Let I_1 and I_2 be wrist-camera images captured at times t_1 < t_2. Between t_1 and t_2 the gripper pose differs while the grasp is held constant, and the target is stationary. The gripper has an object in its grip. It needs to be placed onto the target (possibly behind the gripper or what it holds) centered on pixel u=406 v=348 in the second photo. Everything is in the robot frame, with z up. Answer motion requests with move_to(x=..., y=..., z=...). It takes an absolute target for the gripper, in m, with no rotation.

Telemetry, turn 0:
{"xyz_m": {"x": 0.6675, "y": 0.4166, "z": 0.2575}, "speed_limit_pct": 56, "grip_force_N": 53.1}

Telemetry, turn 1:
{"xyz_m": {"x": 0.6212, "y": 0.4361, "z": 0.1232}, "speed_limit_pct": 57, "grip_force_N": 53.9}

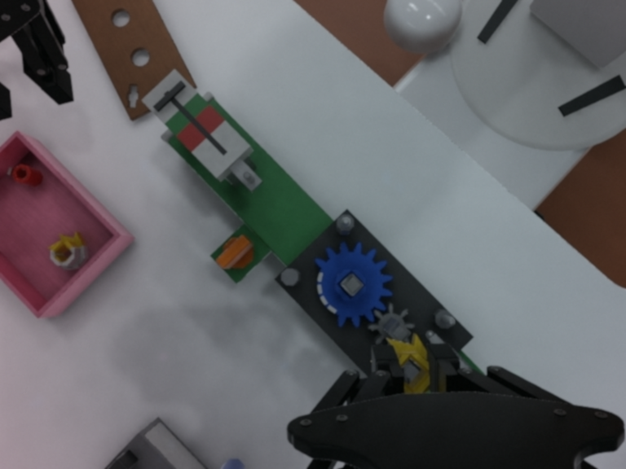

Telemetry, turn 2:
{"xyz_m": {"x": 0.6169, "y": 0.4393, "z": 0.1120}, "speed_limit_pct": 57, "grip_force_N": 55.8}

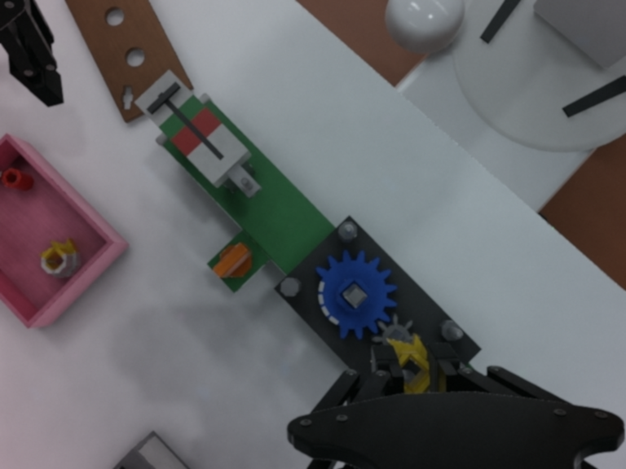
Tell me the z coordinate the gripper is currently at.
0.1120 m

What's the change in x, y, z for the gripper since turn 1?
{"x": -0.0043, "y": 0.0032, "z": -0.0112}
